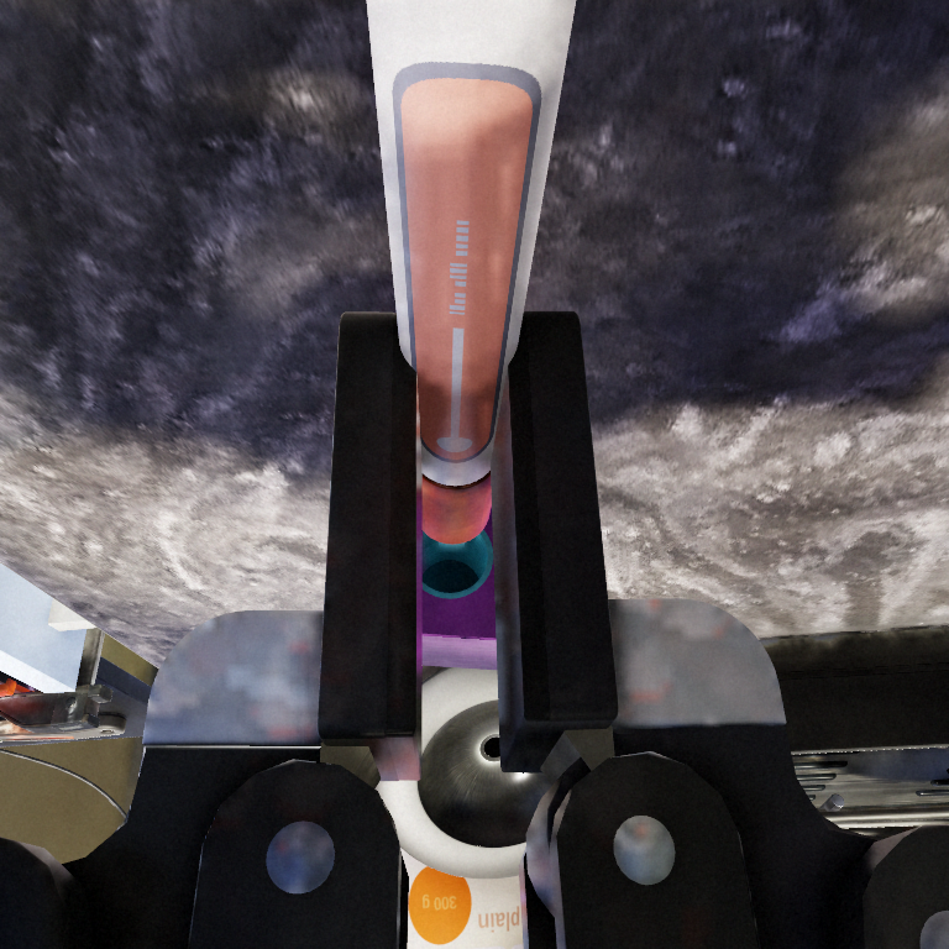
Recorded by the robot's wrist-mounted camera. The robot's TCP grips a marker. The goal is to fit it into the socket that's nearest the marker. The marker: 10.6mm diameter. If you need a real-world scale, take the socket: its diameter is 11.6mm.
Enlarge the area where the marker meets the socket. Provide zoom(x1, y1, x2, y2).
zoom(300, 410, 550, 660)
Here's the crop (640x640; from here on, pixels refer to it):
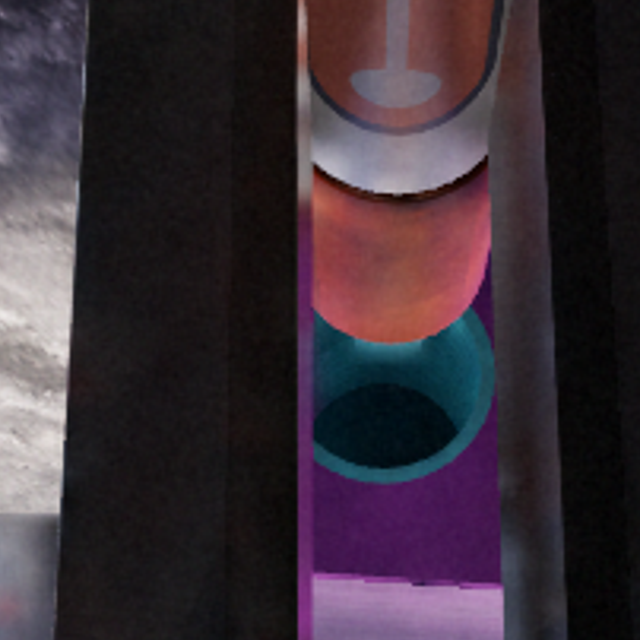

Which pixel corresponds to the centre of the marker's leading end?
x=390, y=252

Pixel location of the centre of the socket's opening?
x=383, y=372

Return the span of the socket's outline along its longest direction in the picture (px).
194 px

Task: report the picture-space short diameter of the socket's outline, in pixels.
187 px

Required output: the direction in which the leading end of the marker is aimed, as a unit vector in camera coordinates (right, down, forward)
[-0.03, 0.34, 0.94]

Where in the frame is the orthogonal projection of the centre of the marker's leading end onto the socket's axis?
x=384, y=289

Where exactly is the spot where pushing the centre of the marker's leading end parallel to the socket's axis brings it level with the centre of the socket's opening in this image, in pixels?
x=388, y=340

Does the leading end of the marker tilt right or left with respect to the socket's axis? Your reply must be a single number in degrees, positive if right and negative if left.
0

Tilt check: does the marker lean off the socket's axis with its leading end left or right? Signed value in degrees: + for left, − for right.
0

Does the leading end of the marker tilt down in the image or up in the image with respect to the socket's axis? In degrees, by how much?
Down, 1°

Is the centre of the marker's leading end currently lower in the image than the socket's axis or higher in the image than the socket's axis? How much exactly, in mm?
Higher, 2.0 mm

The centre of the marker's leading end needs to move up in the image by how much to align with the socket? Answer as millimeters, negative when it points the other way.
-2.0

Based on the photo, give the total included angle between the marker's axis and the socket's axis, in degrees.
1°

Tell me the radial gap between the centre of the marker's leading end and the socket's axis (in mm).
2.0 mm
